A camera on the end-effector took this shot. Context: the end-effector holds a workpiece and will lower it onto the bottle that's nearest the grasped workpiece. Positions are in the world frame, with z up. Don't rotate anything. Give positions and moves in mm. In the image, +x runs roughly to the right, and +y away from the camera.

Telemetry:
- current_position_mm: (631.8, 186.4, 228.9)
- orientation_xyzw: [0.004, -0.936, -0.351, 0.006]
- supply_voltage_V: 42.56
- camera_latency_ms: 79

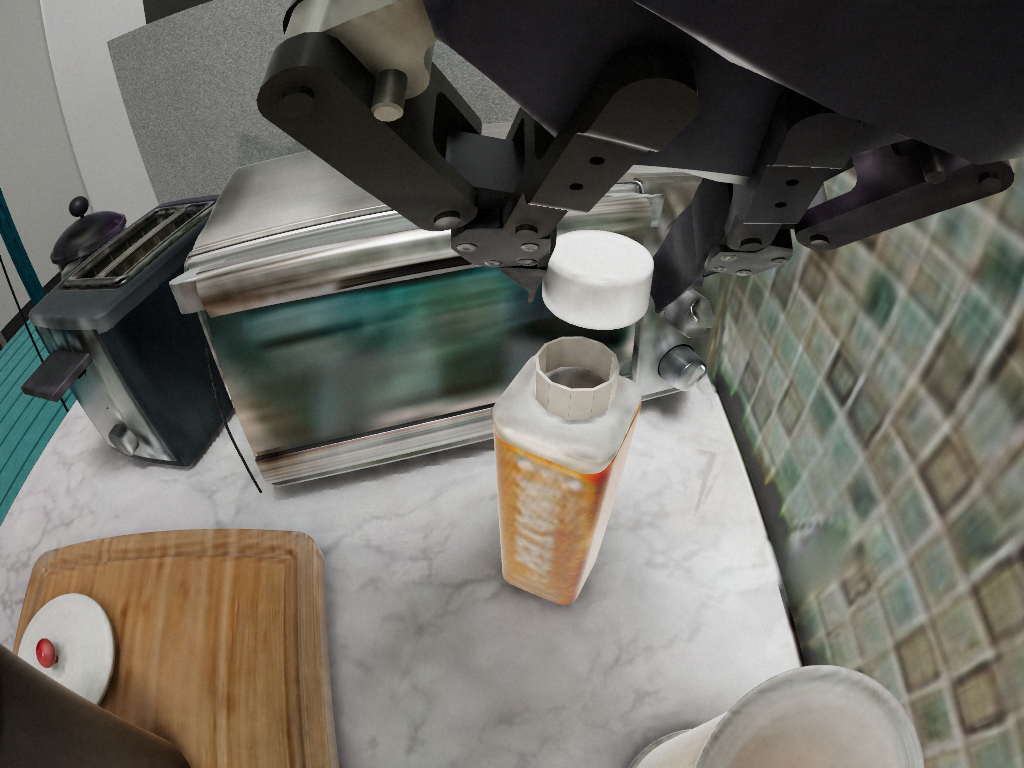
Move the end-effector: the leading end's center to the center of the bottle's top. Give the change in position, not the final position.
(-4.7, -0.9, -31.9)
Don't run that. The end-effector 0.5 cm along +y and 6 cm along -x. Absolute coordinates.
(571.8, 191.4, 228.9)
